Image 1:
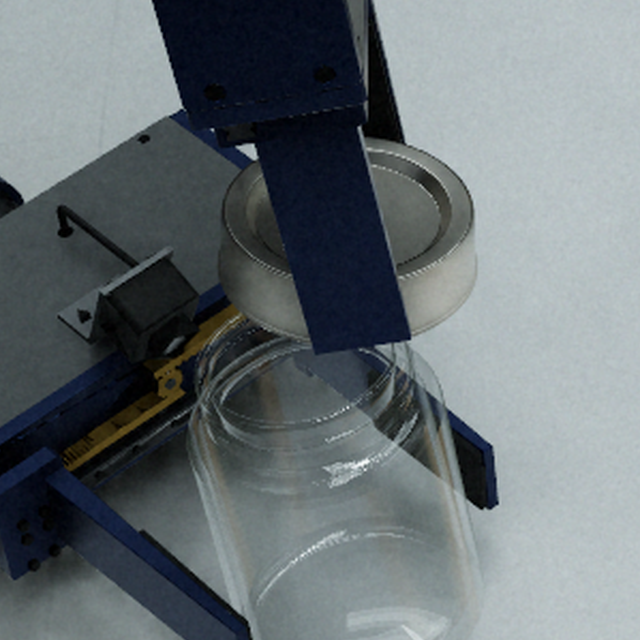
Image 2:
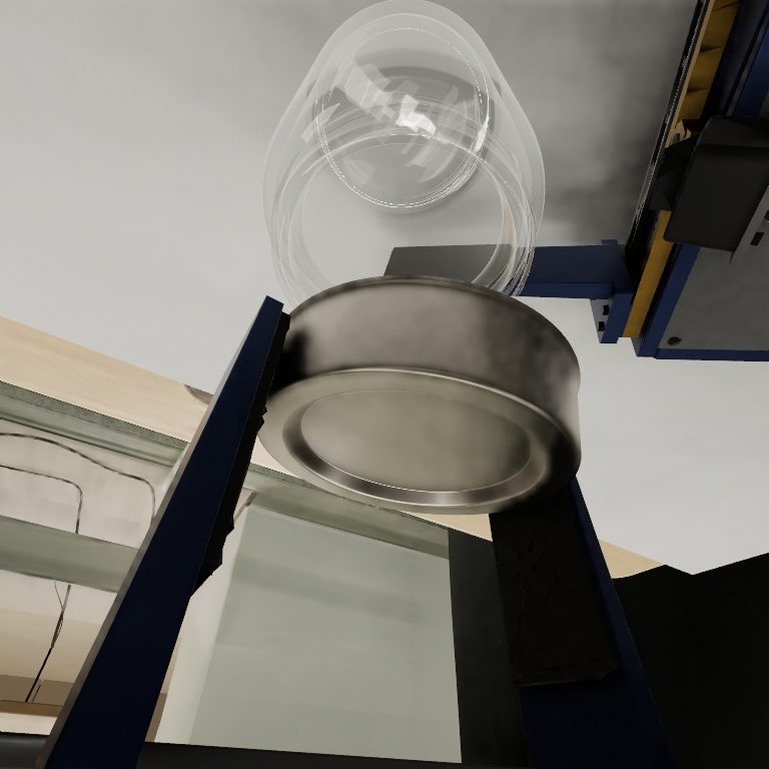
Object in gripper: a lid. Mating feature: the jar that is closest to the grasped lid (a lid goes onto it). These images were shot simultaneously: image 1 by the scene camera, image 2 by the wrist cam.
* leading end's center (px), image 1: (347, 265)
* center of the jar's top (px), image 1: (298, 355)
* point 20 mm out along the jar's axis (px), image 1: (284, 300)
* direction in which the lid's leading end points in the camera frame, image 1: [0.00, 0.79, 0.61]
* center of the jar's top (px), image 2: (400, 268)
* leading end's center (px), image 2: (419, 386)
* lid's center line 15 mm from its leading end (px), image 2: (412, 440)
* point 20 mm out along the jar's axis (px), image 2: (399, 323)
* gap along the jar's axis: 16 mm
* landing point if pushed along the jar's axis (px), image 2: (418, 344)
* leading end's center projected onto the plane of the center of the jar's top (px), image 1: (357, 308)

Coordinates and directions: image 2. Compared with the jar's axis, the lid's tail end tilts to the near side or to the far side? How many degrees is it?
far side, 9°

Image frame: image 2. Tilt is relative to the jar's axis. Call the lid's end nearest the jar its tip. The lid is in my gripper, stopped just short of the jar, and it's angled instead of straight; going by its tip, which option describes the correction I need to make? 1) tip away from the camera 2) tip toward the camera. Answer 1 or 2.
1

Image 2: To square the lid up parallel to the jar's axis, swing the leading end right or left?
left

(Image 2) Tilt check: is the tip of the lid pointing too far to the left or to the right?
right

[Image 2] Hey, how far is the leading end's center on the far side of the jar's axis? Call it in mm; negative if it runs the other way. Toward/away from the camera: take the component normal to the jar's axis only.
24

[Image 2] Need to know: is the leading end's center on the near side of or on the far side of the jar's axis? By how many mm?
far side, 24 mm
